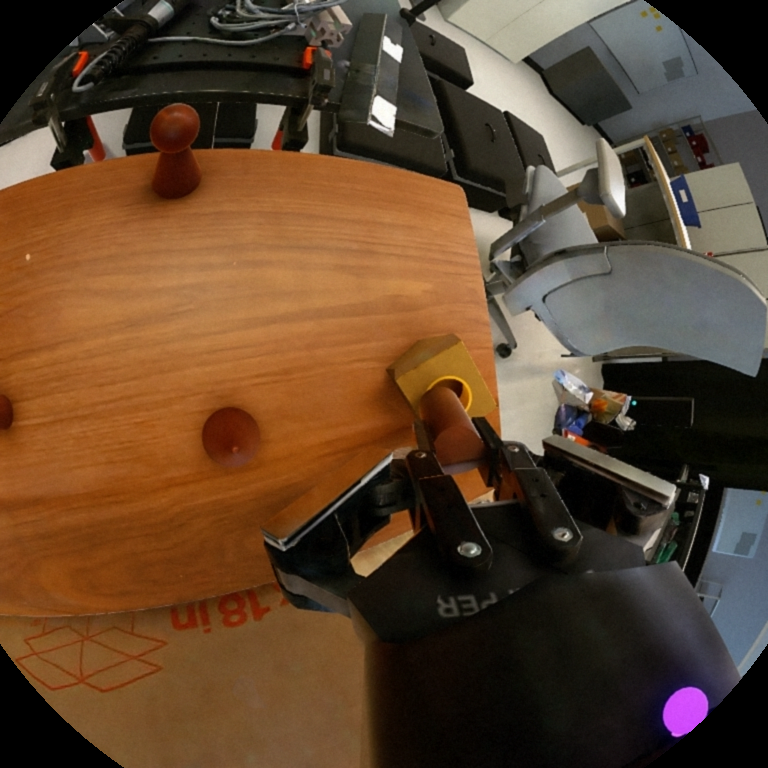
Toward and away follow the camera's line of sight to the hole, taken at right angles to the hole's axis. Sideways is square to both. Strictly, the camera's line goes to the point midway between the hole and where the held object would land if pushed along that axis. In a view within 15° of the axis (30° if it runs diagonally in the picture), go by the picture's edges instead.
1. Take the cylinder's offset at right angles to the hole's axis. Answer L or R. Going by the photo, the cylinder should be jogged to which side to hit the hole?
R
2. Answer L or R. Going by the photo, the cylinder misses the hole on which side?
L
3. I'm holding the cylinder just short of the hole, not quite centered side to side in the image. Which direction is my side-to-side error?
Leftward.
